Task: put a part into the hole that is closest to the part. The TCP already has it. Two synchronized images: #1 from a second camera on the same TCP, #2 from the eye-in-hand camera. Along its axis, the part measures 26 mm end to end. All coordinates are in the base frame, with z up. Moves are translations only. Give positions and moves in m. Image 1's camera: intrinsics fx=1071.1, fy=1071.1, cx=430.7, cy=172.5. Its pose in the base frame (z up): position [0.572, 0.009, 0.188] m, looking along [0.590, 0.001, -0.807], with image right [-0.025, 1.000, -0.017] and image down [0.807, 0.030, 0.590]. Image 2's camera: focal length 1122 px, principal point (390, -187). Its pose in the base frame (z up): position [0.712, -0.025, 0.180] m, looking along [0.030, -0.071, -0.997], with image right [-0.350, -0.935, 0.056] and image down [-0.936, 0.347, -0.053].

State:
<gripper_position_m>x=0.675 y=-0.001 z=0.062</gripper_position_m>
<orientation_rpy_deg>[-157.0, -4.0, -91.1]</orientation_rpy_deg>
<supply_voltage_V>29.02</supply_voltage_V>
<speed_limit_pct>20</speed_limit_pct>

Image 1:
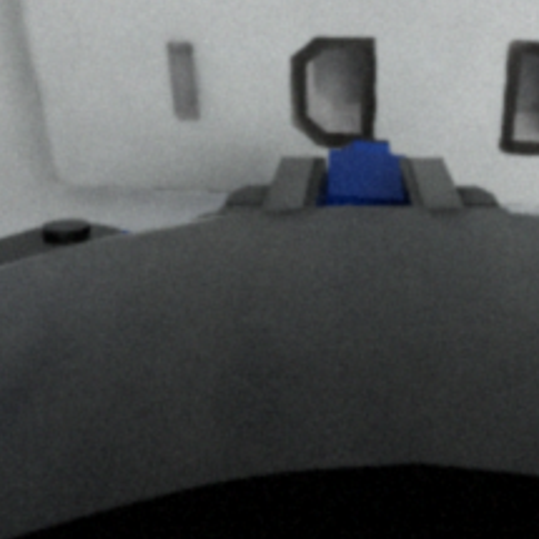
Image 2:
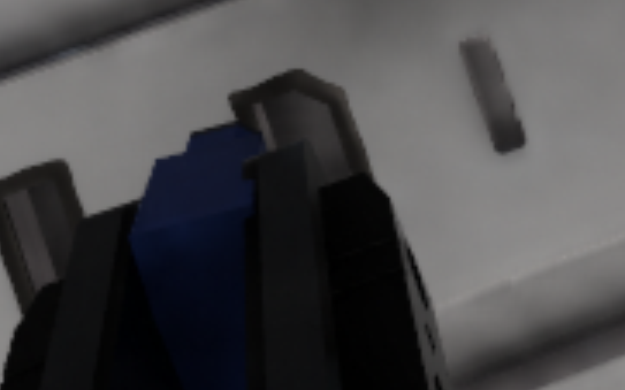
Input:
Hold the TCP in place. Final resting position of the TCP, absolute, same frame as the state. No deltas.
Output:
x=0.675 y=-0.001 z=0.062

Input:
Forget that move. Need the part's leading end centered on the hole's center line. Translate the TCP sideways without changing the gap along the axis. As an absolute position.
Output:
x=0.671 y=-0.007 z=0.062
